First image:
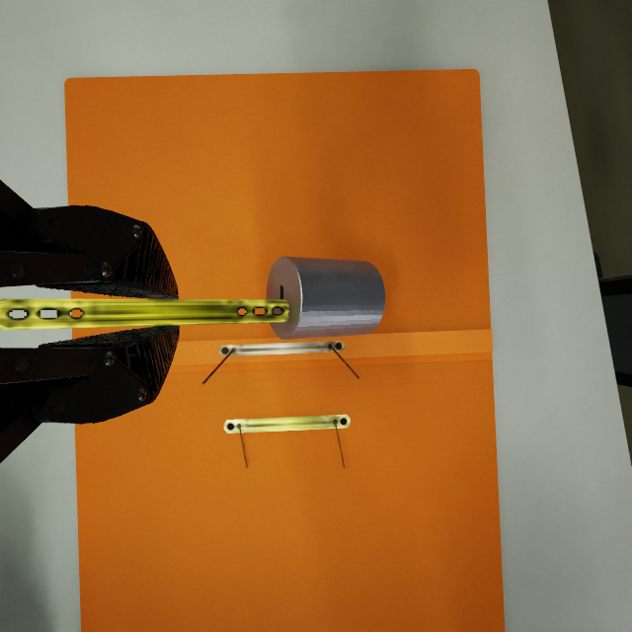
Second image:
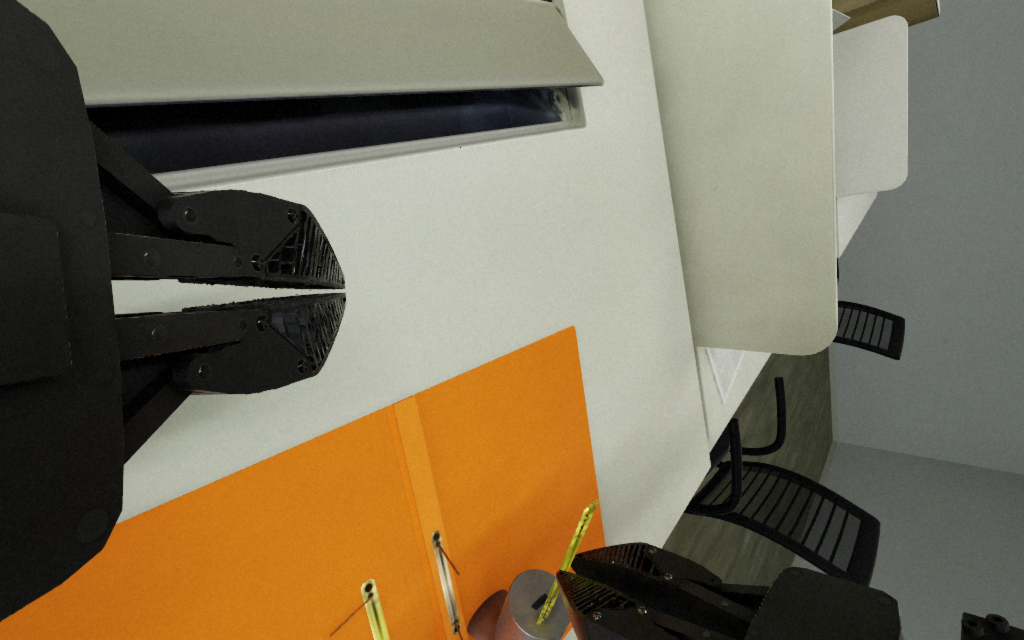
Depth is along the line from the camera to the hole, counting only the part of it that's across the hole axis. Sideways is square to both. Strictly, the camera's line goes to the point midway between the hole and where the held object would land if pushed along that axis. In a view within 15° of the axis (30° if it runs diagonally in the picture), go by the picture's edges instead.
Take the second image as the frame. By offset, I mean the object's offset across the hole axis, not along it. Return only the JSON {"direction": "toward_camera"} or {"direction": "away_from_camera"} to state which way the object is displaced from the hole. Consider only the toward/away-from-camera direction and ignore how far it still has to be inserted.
{"direction": "toward_camera"}
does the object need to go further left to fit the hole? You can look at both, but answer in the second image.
yes
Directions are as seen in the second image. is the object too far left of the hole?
no
